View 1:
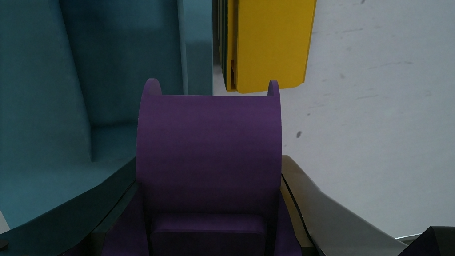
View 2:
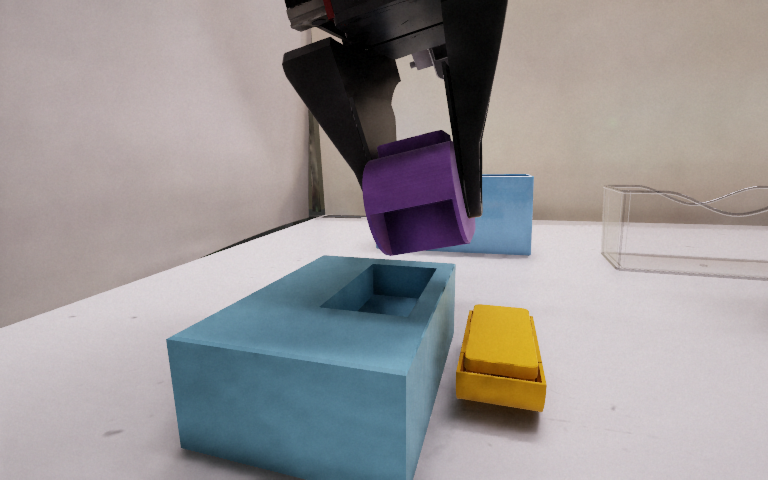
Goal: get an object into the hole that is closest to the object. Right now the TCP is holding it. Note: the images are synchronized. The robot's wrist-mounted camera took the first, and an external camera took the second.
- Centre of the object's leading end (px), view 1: [215, 136]
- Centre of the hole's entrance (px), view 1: [130, 84]
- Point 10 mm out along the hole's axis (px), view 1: [132, 105]
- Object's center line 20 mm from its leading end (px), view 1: [212, 188]
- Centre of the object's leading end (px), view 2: [434, 242]
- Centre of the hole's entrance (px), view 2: [386, 284]
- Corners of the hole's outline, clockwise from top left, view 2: [318, 307], [372, 263], [437, 268], [407, 316]
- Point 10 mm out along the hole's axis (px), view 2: [386, 264]
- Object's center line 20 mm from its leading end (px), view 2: [425, 195]
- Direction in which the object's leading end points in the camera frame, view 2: [0.21, 0.97, 0.12]
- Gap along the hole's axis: 22.2 mm
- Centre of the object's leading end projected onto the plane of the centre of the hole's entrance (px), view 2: [434, 292]
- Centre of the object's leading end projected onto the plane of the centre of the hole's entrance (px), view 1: [203, 88]

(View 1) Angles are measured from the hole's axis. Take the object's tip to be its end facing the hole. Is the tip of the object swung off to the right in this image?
Yes.

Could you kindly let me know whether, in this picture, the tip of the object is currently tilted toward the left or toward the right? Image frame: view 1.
The tip is tilted toward the right.

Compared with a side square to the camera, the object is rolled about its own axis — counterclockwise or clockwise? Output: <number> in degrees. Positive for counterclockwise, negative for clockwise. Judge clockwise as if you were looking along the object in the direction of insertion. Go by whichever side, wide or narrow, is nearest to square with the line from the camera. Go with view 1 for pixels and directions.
2.7

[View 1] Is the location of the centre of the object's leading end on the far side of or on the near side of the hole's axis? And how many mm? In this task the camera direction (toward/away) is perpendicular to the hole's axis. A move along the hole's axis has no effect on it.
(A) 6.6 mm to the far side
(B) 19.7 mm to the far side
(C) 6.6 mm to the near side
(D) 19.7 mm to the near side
A

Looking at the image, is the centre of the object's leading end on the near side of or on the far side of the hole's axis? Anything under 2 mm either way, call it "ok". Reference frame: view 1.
Far side

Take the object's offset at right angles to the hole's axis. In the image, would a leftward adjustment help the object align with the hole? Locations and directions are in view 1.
Yes

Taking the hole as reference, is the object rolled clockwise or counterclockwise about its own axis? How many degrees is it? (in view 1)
0.2 degrees counterclockwise

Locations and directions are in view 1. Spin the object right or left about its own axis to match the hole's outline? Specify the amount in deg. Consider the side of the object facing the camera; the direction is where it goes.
0.2 degrees right

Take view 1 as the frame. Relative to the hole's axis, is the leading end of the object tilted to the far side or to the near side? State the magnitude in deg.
1.8 degrees to the far side

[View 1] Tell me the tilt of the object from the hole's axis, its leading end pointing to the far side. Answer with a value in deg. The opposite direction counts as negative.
1.8

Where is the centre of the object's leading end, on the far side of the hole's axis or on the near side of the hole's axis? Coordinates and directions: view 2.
Near side

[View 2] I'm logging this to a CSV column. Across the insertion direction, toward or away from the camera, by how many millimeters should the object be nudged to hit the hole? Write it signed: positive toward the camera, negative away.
-10.3
